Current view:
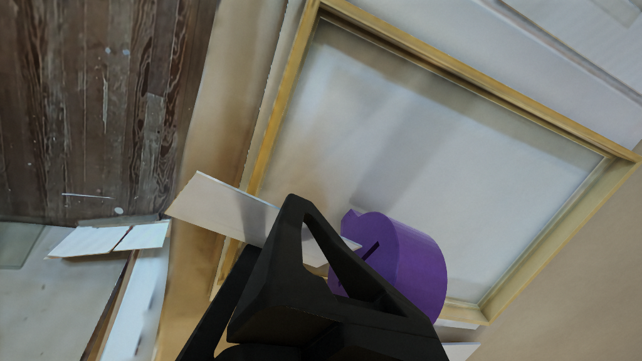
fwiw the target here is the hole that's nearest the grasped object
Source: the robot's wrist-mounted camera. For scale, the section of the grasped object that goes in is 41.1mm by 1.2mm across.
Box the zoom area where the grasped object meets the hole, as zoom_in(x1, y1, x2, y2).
zoom_in(100, 31, 430, 361)
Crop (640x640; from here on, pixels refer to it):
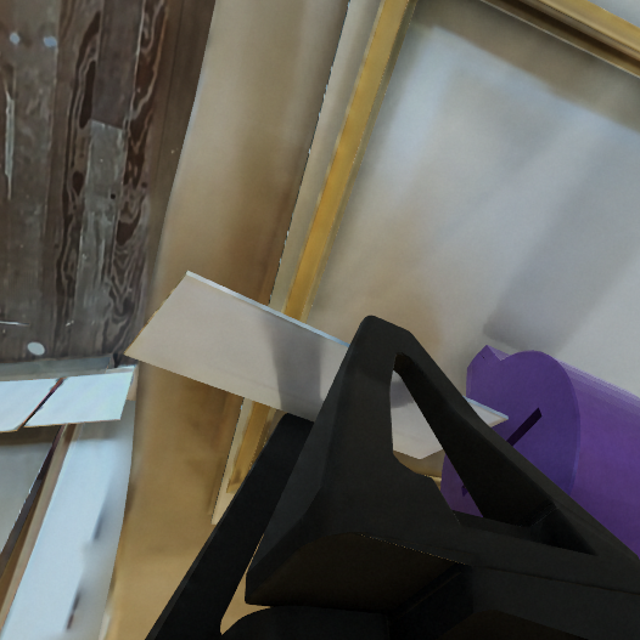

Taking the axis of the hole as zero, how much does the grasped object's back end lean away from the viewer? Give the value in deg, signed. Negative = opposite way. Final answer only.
-10

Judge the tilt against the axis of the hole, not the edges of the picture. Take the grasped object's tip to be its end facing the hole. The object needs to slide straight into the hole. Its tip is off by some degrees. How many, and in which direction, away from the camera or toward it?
10 degrees, away from the camera.

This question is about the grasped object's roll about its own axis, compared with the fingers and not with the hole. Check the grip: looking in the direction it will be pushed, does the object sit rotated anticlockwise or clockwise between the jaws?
It sits rotated clockwise between the jaws.

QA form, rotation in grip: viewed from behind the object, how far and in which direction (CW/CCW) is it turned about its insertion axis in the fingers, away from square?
16° CW

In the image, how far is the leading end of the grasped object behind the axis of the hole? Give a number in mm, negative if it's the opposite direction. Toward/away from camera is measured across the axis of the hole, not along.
0.7

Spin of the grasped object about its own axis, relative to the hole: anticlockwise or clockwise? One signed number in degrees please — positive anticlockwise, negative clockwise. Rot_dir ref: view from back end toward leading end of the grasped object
-17
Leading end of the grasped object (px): (461, 439)
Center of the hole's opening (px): (499, 454)
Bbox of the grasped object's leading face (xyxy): [420, 416, 509, 459]
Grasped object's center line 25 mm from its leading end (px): (399, 414)
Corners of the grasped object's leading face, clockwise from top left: (420, 456), (509, 416), (509, 420), (420, 459)
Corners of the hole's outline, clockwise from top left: (538, 406), (542, 416), (462, 497), (461, 487)
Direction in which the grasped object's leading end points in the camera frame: [0.76, 0.43, 0.49]
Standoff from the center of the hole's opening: 14.4 mm
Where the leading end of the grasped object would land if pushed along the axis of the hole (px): (498, 452)
